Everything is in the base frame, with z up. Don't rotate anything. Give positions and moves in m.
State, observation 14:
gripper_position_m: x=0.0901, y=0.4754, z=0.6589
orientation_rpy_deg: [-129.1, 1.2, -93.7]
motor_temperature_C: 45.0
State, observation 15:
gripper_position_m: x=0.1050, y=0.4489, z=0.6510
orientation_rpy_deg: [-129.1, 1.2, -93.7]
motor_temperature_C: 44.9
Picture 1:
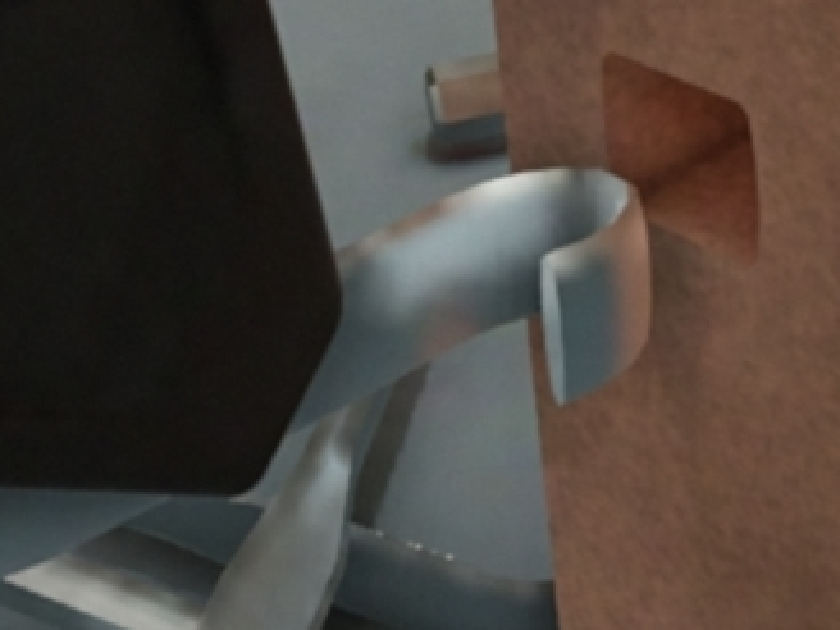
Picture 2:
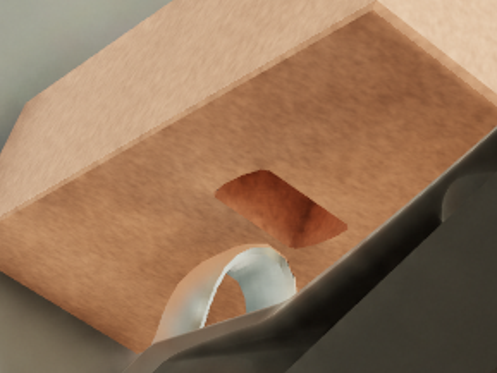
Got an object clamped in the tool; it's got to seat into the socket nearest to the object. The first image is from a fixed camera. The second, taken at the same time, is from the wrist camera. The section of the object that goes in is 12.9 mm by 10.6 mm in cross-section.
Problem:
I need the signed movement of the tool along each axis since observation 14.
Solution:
x=0.0149, y=-0.0265, z=-0.0079
